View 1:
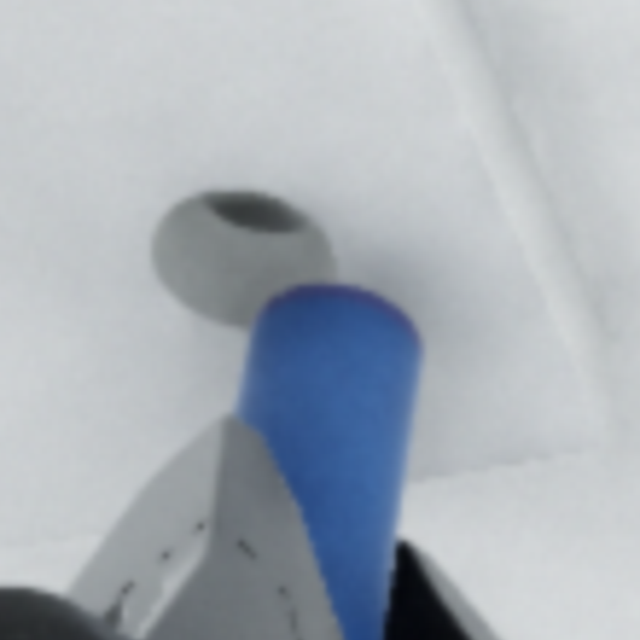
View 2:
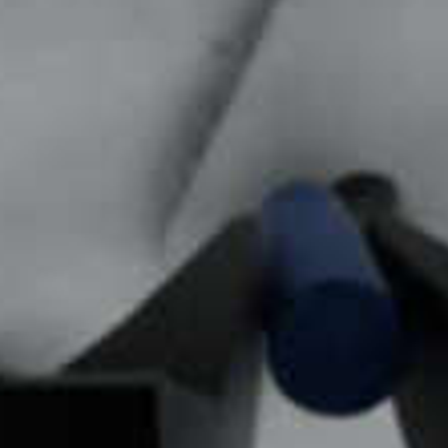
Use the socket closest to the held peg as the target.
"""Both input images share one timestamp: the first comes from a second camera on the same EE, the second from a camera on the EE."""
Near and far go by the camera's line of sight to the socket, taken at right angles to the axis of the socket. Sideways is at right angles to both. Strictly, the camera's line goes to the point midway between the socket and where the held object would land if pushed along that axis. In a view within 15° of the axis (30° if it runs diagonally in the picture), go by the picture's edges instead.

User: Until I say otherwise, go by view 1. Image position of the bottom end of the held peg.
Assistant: (337, 344)
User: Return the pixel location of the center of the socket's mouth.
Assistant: (243, 262)
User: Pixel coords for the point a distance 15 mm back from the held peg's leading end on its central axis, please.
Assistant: (313, 462)
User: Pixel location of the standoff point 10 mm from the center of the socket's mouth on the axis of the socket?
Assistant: (225, 339)
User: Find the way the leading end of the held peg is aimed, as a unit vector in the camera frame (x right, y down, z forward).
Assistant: [0.11, -0.58, 0.81]
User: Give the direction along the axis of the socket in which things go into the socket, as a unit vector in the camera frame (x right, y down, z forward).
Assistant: [0.10, -0.59, 0.80]
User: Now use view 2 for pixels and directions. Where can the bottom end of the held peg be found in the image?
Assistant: (301, 223)
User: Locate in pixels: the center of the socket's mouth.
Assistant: (364, 218)
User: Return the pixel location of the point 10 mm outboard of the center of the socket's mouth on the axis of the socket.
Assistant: (374, 234)
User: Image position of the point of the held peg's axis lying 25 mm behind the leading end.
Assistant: (318, 271)
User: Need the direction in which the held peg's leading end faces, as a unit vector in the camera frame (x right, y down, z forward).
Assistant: [0.00, -0.12, 0.99]
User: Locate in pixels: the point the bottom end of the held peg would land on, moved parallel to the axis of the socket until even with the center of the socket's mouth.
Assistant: (301, 220)
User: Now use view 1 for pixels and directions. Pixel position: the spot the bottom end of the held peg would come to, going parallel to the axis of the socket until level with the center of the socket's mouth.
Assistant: (340, 330)
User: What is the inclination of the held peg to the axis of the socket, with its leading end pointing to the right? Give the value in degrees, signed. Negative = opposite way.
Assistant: 1
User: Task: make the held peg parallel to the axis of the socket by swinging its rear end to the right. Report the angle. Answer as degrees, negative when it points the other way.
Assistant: 1
